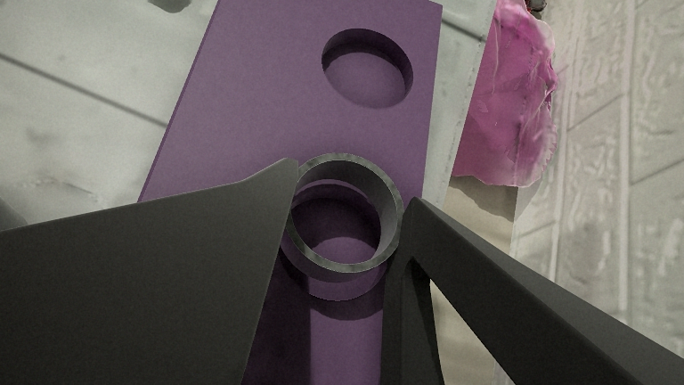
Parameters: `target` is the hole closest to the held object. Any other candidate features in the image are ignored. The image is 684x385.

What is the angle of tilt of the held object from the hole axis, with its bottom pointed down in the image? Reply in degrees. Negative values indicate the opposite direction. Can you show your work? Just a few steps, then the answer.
Bottom at (333, 225)
10 mm back along its center line: (344, 211)
If it were straight, that would be at (344, 210)
The difference has a component of 0.2 px down in the image
At about 4.31 px/mm, that's 0.2 / 4.31 = 0.0 mm
Its back end leans asin(0.0 / 10) = 0° that way
=> 0
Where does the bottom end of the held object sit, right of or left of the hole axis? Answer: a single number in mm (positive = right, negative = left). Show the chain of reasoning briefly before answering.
Bottom at (333, 225), hole at (335, 241)
Gap along the axis ≈ 3.0 mm
Pushed straight in, it lands at (330, 229)
Its miss has a component of 4.8 px left
Scale that way ≈ 4.03 px/mm
Offset = 4.8 / 4.03 = 1.2 mm
=> -1.2
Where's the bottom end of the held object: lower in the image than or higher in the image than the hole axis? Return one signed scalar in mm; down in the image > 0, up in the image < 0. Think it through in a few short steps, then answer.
Bottom at (333, 225), hole at (335, 241)
Gap along the axis ≈ 3.0 mm
Pushed straight in, it lands at (330, 229)
Its miss has a component of 12.4 px up in the image
Scale that way ≈ 3.96 px/mm
Offset = 12.4 / 3.96 = 3.1 mm
=> -3.1
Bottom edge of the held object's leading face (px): (333, 282)
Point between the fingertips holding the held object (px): (346, 203)
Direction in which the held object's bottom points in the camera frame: [-0.25, 0.37, 0.89]
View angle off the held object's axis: 23°
